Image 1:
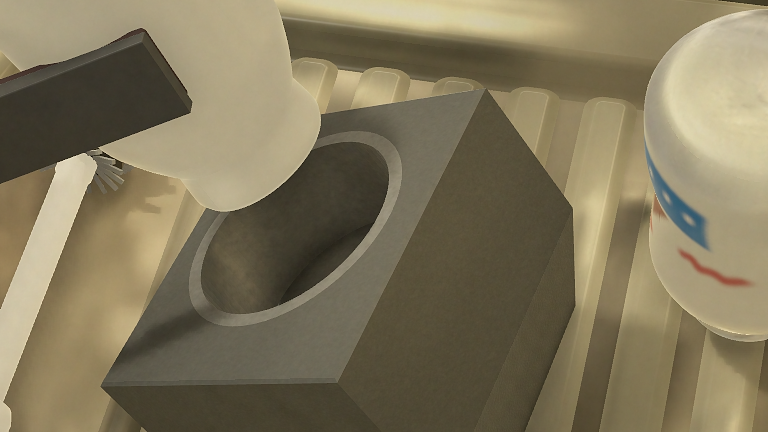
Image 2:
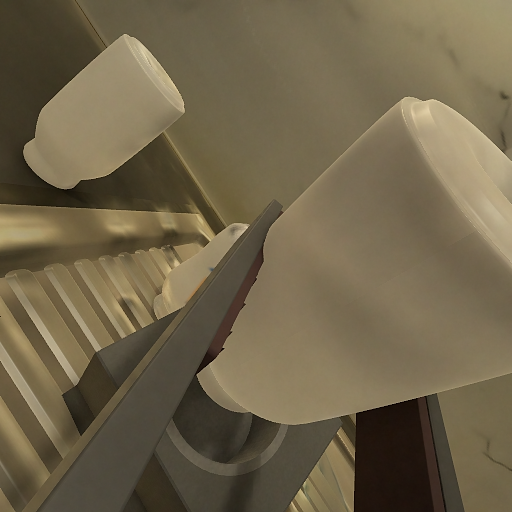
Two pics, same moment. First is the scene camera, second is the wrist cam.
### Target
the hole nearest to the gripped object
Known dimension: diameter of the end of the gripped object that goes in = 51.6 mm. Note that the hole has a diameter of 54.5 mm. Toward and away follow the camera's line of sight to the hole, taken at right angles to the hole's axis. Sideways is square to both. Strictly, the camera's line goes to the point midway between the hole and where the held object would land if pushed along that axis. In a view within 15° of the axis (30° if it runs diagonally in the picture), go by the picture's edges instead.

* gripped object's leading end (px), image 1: (260, 154)
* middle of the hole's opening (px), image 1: (293, 225)
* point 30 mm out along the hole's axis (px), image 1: (219, 140)
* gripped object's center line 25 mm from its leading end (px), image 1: (196, 83)
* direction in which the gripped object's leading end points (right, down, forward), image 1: [0.55, 0.64, 0.54]
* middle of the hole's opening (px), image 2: (230, 387)
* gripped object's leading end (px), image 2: (236, 360)
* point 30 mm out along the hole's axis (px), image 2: (270, 364)
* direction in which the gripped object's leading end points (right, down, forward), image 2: [-0.52, 0.51, 0.68]
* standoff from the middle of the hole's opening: 1.71 cm
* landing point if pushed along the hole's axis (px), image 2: (217, 373)
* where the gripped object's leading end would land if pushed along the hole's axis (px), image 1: (300, 202)
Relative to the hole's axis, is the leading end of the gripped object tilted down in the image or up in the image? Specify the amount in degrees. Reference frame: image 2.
1.5° up
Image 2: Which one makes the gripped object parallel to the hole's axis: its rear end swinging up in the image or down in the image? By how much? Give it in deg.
1.5° up
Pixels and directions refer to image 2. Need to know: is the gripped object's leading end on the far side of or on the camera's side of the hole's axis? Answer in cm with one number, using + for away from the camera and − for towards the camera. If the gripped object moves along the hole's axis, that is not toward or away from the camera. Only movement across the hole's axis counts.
-0.28
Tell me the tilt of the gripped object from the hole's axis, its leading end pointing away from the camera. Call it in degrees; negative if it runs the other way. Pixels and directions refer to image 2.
0.6
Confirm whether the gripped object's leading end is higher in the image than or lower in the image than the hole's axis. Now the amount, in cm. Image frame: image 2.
0.74 cm higher
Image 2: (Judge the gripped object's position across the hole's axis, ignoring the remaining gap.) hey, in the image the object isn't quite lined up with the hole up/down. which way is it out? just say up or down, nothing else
up
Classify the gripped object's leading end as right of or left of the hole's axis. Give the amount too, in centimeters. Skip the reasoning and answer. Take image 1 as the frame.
0.51 cm right
